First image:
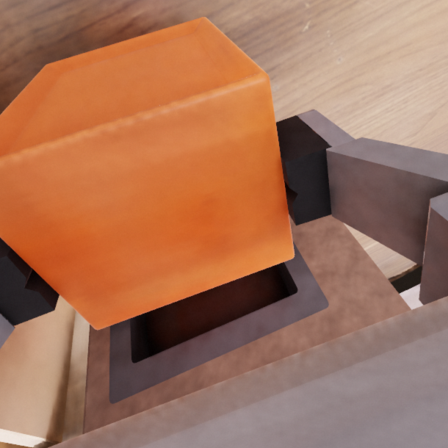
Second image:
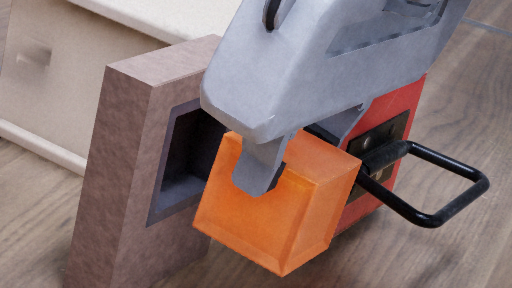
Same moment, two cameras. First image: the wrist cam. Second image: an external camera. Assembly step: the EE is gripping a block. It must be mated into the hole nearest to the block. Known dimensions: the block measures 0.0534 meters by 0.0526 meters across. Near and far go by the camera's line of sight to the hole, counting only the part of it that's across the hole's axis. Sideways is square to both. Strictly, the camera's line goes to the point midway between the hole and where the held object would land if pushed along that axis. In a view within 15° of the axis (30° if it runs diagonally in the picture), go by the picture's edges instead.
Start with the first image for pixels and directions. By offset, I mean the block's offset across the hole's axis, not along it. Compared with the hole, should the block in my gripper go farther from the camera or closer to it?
It should go farther from the camera.
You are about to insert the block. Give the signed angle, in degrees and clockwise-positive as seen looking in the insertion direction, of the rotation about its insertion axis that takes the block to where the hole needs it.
-3°
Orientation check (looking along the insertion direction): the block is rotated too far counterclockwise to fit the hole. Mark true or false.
False
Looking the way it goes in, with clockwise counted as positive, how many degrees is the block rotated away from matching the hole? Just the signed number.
+3
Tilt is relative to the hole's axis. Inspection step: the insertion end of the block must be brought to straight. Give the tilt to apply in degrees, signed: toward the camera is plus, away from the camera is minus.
-5°
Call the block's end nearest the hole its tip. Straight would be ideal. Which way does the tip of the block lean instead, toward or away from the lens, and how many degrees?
Toward the lens, 5°
